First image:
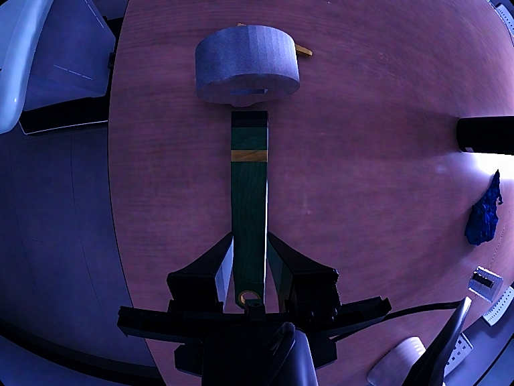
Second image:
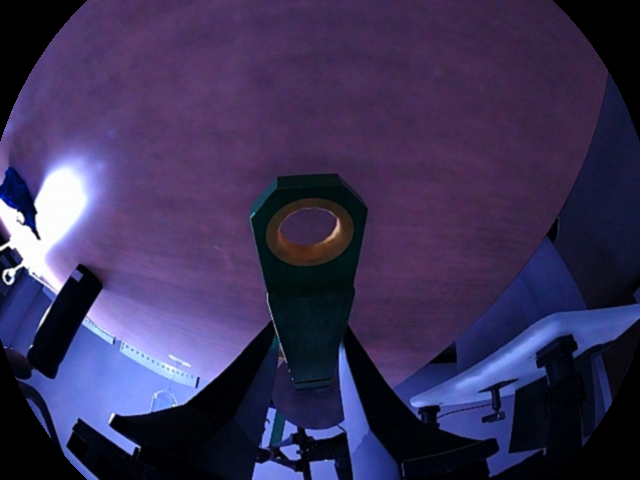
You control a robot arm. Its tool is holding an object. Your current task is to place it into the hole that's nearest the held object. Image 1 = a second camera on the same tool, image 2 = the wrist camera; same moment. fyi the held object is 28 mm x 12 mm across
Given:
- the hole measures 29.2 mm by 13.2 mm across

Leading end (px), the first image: [250, 112]
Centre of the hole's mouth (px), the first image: [248, 92]
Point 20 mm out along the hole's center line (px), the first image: [250, 116]
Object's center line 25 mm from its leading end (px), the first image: [249, 143]
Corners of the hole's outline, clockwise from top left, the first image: [230, 90], [268, 89], [265, 93], [229, 95]
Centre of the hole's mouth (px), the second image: [314, 387]
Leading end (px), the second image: [312, 383]
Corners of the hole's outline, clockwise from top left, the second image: [299, 379], [330, 382], [329, 396], [297, 392]
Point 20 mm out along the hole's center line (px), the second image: [311, 383]
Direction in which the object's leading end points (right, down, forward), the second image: [-0.02, 0.75, 0.66]
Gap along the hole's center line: 16.6 mm
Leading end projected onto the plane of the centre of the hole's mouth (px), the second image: [314, 387]
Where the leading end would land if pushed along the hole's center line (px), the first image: [248, 92]
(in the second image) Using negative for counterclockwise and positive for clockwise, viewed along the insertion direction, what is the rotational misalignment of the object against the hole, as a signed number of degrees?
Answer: -16°
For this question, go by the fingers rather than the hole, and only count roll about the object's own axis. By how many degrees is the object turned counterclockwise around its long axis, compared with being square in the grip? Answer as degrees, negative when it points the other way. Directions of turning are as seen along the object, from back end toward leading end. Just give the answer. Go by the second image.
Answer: 11
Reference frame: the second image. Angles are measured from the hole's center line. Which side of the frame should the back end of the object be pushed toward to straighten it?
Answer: Left
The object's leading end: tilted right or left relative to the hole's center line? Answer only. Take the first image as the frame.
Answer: Right
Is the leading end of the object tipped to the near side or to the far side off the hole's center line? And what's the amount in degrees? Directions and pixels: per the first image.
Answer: 0 degrees
